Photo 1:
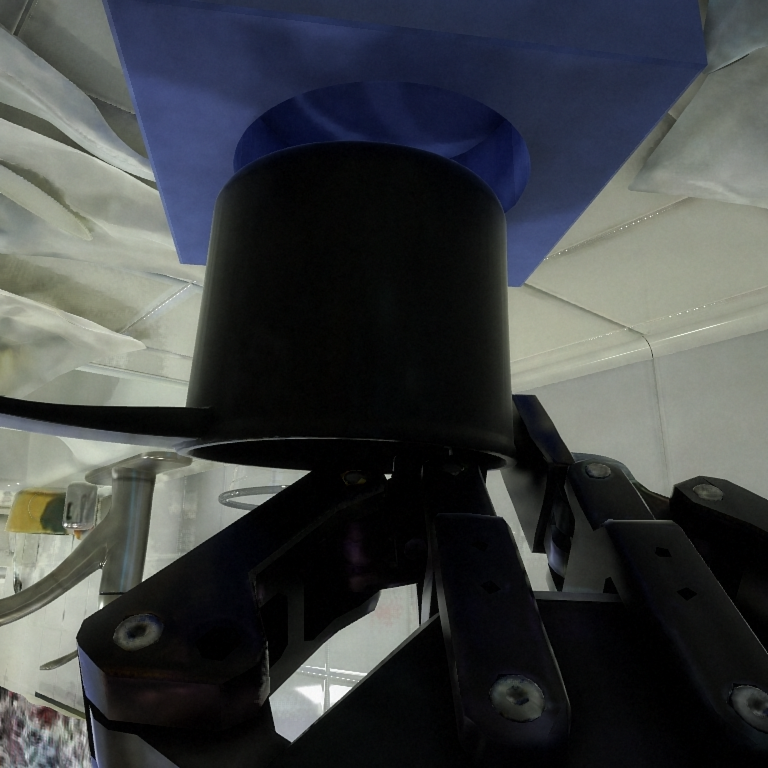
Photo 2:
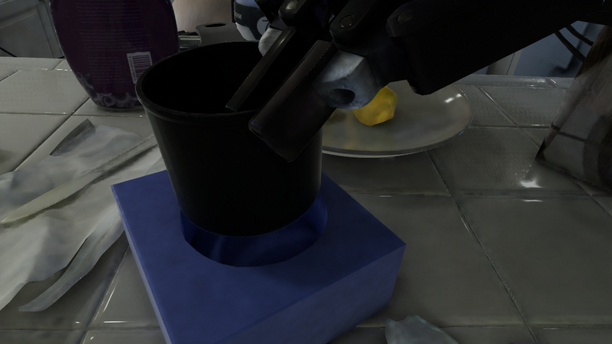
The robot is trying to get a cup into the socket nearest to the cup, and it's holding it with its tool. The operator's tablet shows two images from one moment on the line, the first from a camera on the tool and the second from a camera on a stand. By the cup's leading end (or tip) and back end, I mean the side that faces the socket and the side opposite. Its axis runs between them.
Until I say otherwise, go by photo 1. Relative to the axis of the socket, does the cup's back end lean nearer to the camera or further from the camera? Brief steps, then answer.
If it were straight, the cup would be seen about 60° from end-on
It's seen about 63° from end-on
Its back end leans 63 - 60 = 3° further from the camera, so its leading end points nearer to the camera
So: Further
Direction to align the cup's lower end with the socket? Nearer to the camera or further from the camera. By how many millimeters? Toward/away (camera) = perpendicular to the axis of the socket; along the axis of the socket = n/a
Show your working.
Photo 1: leading end at (360,212), socket at (382,183)
Photo 2: leading end at (249,190), socket at (254,209)
Let g be the gap along the axis, d the offset away from photo 1's camera, and s the offset to the right in photo 1
s ≈ -5.4 mm
In photo 1 it looks 6.9 mm out along the axis: 0.84 g + 0.54 d + 0.01 s = 6.9
In photo 2 it looks 10.0 mm out along the axis: 0.75 g - 0.36 d - 0.55 s = 10.0
Solving: g = 8.9 mm, d = -1.0 mm
So: Further, 1.0 mm
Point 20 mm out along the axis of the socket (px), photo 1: (381,254)
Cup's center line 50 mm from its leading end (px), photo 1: (354,409)
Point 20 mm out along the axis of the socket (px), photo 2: (253,177)
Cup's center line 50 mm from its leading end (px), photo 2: (238,98)
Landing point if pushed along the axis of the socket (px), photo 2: (250,203)
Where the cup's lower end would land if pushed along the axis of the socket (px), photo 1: (361,180)
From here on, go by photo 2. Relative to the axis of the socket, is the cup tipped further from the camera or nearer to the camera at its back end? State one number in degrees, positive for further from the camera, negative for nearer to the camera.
-1
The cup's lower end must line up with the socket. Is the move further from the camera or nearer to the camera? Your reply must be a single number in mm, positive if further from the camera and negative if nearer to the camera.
-5.1
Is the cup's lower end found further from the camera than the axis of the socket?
Yes
